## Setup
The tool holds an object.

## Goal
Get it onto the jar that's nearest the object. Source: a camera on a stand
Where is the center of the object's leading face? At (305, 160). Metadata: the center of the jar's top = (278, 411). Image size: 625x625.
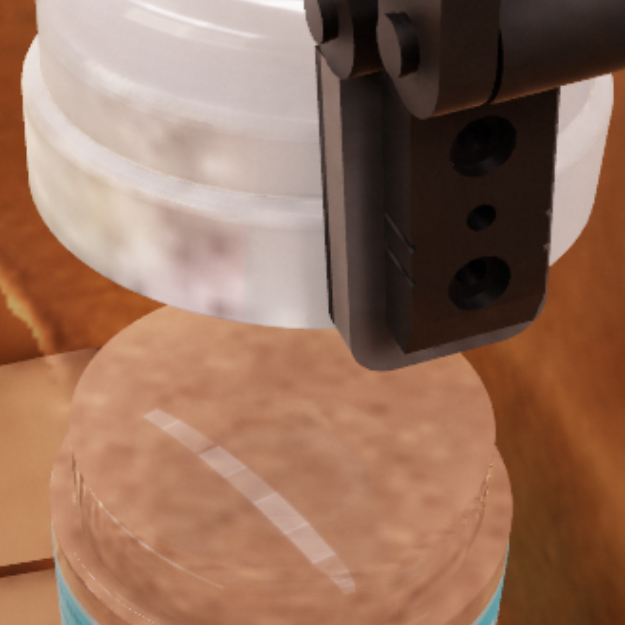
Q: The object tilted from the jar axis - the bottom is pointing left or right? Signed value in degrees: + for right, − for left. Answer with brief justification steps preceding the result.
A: Bottom at (305, 160)
10 mm back along its center line: (309, 91)
If it were straight, that would be at (308, 91)
The difference has a component of 1.4 px right
At about 8.18 px/mm, that's 1.4 / 8.18 = 0.2 mm
Its top leans asin(0.2 / 10) = 1° that way, so its bottom points left
So: -1
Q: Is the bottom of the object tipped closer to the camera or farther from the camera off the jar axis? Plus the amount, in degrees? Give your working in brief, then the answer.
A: If it were straight, the object would be seen about 58° from end-on
It's seen about 58° from end-on
Its top leans 58 - 58 = 0°
So: 0°
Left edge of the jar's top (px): (68, 404)
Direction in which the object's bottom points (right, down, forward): [0.04, 0.78, 0.62]
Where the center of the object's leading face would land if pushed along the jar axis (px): (296, 411)
